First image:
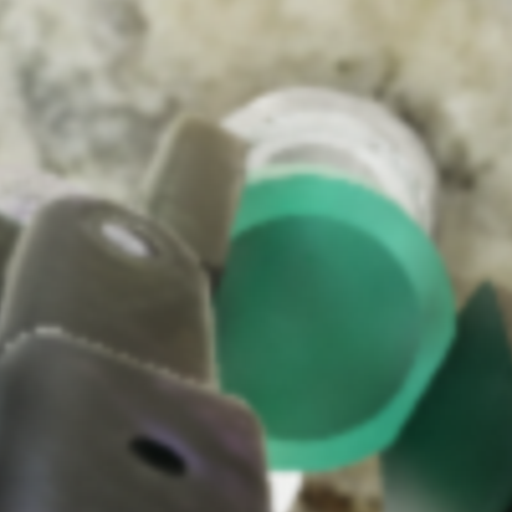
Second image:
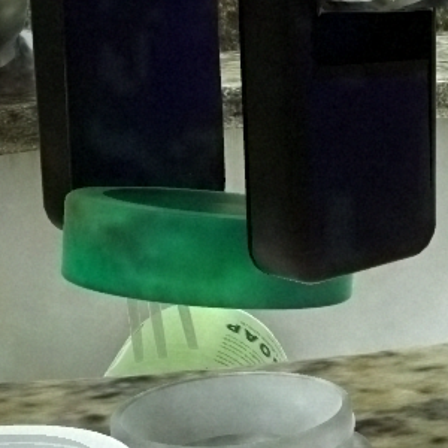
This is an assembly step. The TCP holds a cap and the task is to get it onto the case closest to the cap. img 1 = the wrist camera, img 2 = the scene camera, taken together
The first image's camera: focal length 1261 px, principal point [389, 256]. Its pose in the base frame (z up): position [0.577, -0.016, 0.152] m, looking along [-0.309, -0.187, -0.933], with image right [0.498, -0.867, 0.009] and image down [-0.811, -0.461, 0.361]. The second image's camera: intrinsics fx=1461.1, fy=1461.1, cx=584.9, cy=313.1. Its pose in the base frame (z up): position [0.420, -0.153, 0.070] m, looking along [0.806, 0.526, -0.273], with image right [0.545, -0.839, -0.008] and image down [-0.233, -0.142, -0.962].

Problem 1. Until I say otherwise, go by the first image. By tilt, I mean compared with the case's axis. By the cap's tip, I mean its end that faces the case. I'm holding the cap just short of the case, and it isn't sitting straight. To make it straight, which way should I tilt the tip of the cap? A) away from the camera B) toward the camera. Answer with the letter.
B
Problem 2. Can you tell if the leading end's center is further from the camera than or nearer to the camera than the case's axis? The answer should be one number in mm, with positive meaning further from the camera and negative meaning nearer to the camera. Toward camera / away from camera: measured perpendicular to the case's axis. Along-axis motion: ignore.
2
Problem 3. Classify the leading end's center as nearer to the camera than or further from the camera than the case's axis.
Further
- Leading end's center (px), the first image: [298, 306]
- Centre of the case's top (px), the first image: [311, 236]
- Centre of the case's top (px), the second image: [232, 407]
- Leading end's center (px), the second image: [210, 284]
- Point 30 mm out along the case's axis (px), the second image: [212, 144]
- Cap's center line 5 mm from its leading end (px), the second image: [213, 239]
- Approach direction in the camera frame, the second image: [0.01, 0.96, 0.27]
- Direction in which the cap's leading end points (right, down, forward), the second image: [-0.11, 0.98, 0.15]
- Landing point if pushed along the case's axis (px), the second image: [220, 414]
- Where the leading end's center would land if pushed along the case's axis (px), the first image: [306, 255]
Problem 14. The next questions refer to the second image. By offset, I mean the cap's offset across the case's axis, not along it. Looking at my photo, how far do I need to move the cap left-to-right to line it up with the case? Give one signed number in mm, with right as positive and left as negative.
+1 mm
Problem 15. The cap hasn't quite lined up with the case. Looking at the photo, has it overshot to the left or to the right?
It has overshot to the left.
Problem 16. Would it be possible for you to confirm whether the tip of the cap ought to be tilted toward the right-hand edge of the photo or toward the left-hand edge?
It ought to be tilted toward the right-hand edge.
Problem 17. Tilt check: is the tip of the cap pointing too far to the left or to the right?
left
